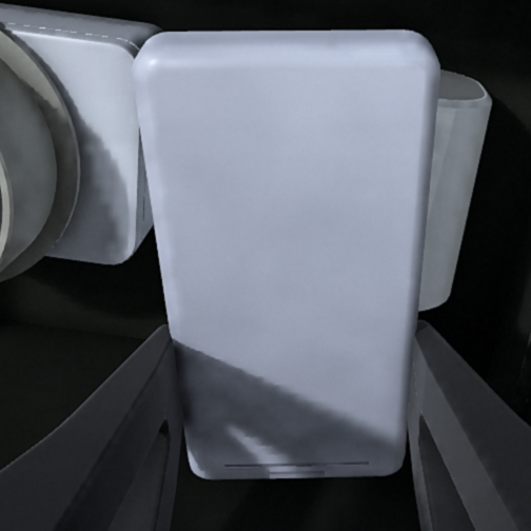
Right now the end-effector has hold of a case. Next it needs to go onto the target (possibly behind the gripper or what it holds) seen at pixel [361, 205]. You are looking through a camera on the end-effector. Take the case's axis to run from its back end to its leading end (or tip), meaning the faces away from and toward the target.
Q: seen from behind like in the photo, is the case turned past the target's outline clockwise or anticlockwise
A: anticlockwise
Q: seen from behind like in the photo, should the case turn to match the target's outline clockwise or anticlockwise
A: clockwise
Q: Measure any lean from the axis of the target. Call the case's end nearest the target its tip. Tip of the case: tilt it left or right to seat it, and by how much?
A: Right by 5°
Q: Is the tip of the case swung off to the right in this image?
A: No.
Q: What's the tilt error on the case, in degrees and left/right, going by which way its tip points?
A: 5° left
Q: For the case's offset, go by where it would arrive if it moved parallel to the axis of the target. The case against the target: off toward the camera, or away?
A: away
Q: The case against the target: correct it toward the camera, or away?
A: toward the camera
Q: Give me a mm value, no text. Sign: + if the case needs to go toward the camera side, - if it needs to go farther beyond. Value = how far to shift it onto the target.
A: 6.6
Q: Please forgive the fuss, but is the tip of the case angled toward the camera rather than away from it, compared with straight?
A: Yes
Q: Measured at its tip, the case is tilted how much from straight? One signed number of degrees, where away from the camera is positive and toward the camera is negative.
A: -9°
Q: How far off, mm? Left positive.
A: 10.1 mm
